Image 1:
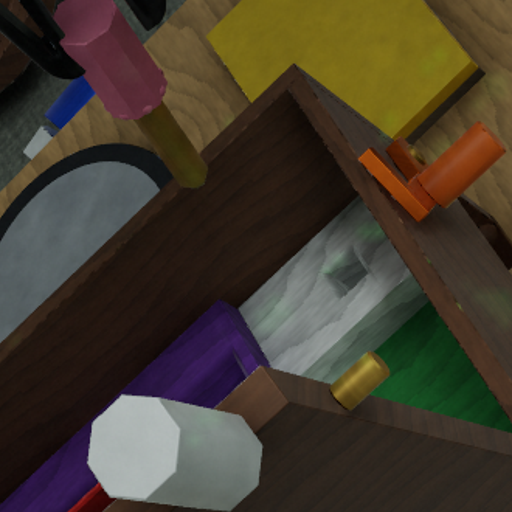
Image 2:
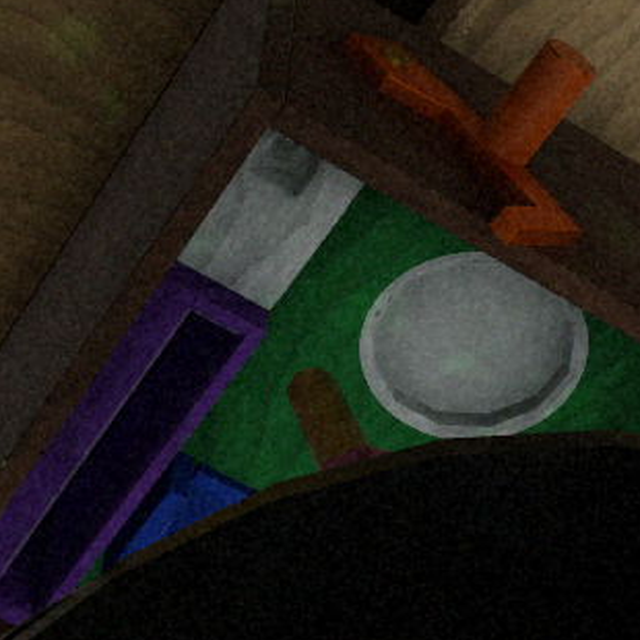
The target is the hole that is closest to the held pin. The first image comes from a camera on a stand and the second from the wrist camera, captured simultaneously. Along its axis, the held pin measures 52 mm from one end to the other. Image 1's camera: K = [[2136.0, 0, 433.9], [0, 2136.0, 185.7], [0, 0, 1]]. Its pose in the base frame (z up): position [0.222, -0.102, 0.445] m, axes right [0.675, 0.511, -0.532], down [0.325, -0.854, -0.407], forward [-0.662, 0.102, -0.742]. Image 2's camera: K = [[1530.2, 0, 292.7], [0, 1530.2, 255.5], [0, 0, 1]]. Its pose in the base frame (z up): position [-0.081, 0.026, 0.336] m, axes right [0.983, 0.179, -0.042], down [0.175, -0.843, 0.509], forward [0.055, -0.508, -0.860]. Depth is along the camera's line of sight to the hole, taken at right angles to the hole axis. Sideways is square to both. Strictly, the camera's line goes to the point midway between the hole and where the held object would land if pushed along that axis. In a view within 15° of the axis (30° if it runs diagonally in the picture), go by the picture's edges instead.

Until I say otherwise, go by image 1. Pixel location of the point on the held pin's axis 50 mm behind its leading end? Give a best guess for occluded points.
[87, 23]
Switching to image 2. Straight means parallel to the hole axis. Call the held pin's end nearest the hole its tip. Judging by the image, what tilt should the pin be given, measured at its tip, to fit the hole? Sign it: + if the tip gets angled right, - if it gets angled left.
12°
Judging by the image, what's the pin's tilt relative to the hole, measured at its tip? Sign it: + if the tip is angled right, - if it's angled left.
-12°
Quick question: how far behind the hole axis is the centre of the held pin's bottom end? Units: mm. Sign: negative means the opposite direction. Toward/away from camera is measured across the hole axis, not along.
2.3
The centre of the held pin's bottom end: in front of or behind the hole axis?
behind
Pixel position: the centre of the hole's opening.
[285, 165]
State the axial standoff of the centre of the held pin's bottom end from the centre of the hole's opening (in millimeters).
52.7 mm
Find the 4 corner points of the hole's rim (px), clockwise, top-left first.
[276, 132], [322, 158], [293, 198], [248, 172]
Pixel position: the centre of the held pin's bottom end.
[307, 380]
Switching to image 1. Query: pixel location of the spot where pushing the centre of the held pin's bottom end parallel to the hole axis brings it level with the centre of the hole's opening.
[358, 288]
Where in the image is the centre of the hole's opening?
[345, 271]
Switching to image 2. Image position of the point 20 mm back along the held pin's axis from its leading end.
[341, 453]
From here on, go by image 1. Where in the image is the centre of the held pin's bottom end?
[197, 181]
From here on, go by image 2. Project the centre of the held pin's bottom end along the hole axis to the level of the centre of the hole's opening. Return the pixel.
[318, 182]
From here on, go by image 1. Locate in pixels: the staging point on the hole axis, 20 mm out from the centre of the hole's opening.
[287, 232]
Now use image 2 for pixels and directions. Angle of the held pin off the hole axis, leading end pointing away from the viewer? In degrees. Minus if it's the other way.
12
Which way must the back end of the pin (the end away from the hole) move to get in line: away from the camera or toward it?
Away from the camera
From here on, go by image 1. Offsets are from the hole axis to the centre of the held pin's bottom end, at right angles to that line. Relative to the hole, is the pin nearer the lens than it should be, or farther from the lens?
Nearer
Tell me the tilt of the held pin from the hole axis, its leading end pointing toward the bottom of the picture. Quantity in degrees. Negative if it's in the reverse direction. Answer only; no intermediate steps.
13
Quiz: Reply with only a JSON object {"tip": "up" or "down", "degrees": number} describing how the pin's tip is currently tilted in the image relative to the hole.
{"tip": "down", "degrees": 13}
